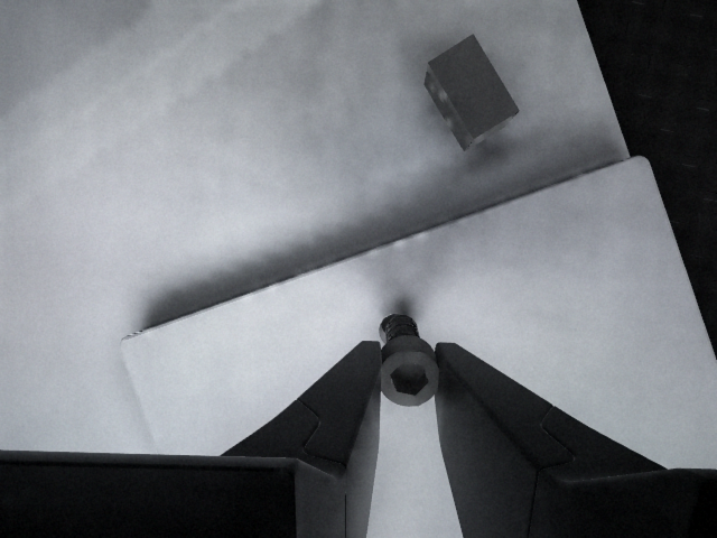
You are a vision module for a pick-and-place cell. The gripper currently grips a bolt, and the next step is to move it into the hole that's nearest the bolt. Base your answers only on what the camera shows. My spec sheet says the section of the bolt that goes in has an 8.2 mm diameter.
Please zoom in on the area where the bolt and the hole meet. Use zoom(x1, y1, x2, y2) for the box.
zoom(350, 290, 470, 410)
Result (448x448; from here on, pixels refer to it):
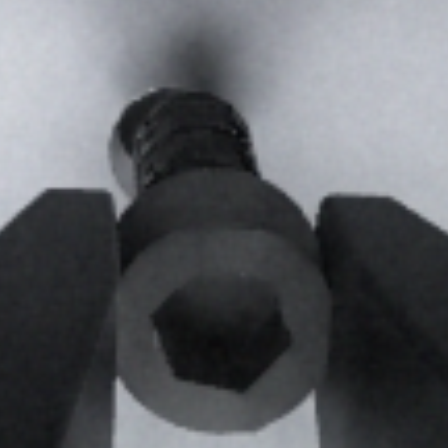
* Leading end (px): (191, 146)
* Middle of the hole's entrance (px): (173, 150)
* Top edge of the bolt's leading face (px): (192, 88)
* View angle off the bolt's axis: 21 deg

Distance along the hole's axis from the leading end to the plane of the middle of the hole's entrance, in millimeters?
Can't tell exactly when looking along the axis: probably 0 to 14 mm. A look from the side would settle it.
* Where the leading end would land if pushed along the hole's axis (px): (190, 135)

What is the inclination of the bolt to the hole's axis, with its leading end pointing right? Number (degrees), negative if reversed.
-3

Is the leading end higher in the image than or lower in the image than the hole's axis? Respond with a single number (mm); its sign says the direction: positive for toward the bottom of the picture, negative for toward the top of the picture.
-1.1

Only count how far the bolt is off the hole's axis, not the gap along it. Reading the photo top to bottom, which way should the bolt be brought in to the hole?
Toward the bottom

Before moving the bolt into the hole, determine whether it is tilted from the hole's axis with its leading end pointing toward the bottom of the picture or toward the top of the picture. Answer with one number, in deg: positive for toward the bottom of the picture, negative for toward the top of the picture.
-11

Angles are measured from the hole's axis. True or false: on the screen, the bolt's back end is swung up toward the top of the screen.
False
